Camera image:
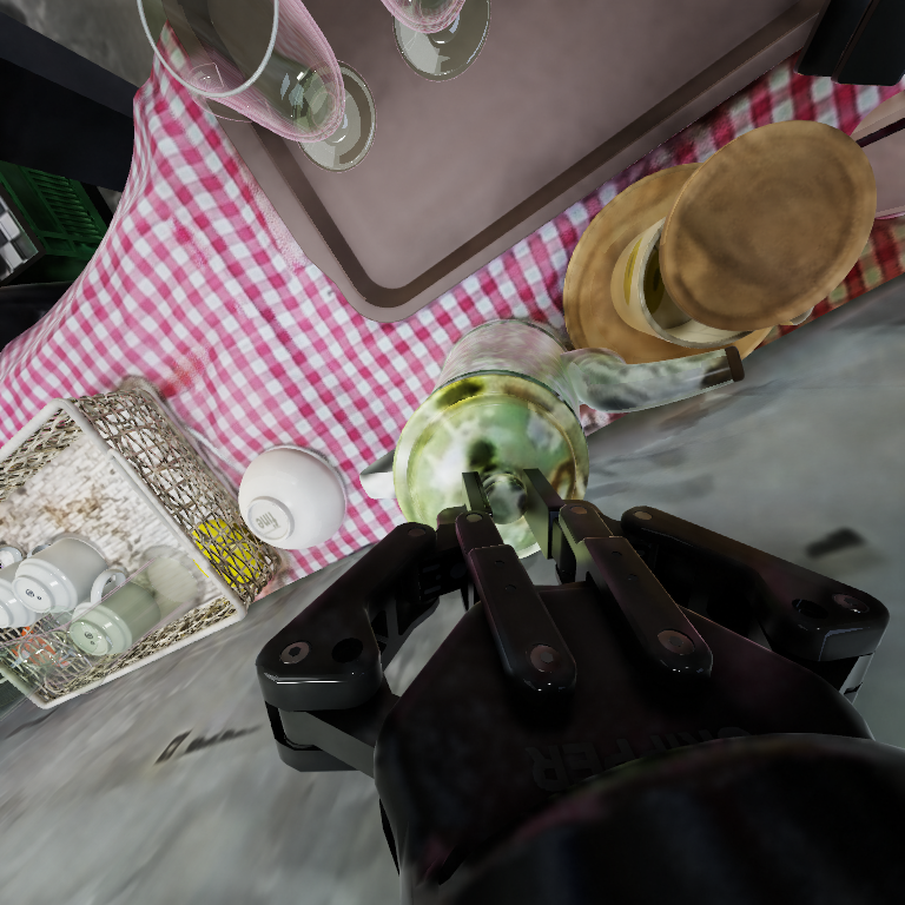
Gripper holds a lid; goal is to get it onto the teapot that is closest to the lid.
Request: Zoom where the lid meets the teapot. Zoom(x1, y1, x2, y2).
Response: zoom(290, 260, 660, 630)
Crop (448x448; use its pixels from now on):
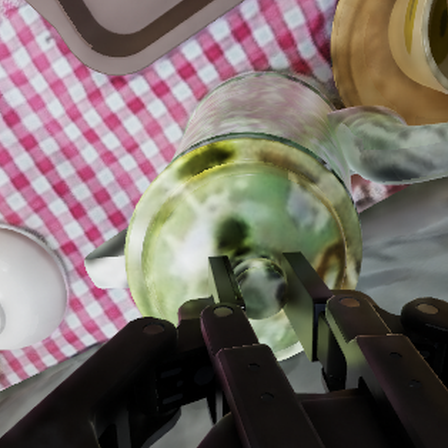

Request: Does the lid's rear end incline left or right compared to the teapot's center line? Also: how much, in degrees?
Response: 13° right

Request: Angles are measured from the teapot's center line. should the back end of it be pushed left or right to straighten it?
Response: left

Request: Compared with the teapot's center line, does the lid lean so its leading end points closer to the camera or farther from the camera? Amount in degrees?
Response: 5° farther

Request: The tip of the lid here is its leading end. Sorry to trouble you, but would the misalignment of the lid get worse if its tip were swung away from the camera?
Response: Yes
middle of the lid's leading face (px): (244, 259)
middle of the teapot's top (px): (247, 245)
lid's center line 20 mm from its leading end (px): (253, 279)
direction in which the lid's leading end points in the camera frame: [-0.07, -0.31, 0.95]
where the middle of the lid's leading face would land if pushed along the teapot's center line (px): (247, 244)
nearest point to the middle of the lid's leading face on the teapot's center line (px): (244, 259)
